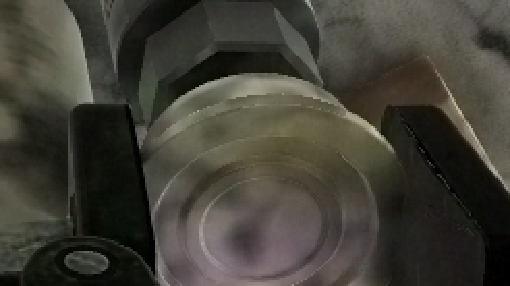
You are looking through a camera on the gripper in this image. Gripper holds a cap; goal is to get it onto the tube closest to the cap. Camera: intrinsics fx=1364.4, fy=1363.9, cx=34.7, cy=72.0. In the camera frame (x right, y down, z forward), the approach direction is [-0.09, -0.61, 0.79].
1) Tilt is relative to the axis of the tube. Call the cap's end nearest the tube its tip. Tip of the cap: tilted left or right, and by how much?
Right by 2.7°

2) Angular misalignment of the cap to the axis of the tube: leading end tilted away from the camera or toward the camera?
Away

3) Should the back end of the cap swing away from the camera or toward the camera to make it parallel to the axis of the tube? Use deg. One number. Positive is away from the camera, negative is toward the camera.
+8.7

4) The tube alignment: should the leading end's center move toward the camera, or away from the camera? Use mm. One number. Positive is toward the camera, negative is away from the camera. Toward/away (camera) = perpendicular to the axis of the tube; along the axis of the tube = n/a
+0.3
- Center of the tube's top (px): (235, 109)
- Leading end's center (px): (249, 169)
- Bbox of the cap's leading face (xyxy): [135, 70, 364, 260]
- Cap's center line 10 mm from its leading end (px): (260, 217)
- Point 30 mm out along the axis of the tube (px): (288, 276)
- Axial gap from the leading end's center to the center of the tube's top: 11.3 mm
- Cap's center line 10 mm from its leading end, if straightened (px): (267, 225)
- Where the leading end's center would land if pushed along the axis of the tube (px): (231, 112)
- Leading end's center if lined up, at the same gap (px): (253, 166)
